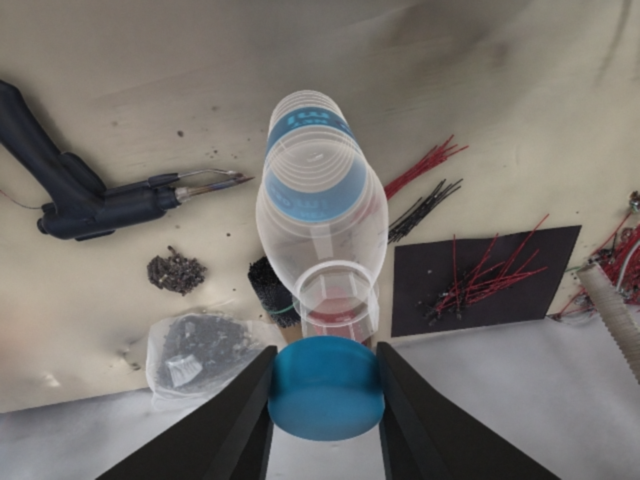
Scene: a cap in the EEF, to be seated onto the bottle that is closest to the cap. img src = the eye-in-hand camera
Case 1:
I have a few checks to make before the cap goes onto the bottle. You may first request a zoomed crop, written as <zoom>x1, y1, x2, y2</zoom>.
<zoom>230, 250, 450, 470</zoom>
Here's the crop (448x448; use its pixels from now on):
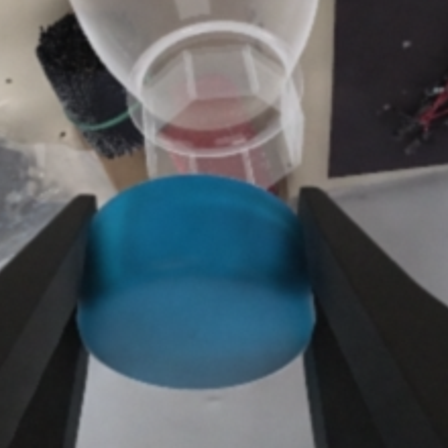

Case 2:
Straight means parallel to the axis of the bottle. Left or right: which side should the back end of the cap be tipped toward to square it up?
Right

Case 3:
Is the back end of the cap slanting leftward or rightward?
It slants leftward.

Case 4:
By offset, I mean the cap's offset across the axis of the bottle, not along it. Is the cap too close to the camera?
No.

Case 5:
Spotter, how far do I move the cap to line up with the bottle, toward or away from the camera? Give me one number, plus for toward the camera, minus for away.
+5.4 mm
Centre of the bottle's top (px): [224, 149]
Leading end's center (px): [195, 243]
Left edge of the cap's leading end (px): [88, 250]
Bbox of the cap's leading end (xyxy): [87, 172, 304, 303]
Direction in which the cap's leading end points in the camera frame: [0.01, -0.58, 0.82]
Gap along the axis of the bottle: 12.7 mm
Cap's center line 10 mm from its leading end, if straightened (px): [202, 306]
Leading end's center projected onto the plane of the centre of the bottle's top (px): [187, 177]
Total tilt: 5°
